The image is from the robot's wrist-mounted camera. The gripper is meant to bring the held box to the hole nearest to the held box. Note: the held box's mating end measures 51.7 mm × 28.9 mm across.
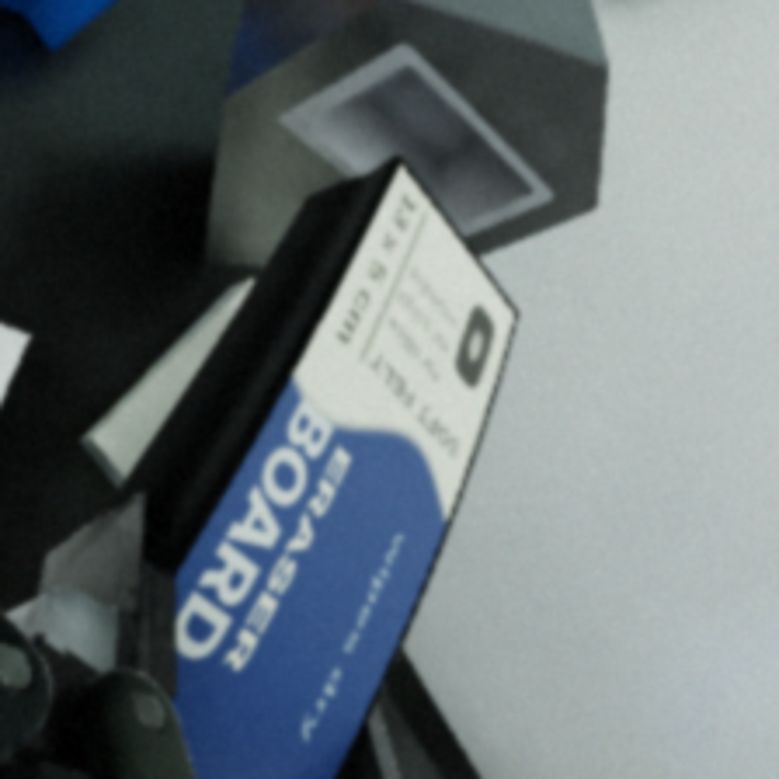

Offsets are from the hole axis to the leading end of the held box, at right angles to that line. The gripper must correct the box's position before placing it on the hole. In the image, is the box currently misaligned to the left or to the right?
To the left
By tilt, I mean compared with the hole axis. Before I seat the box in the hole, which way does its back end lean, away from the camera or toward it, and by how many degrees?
Toward the camera, by 12.4 degrees.
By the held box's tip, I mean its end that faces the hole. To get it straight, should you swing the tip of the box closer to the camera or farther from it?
closer
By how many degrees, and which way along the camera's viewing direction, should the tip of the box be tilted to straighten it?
12.4° toward the camera
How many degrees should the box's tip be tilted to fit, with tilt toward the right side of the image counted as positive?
-15.4°
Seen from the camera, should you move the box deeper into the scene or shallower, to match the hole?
Shallower
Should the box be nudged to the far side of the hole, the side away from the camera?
No
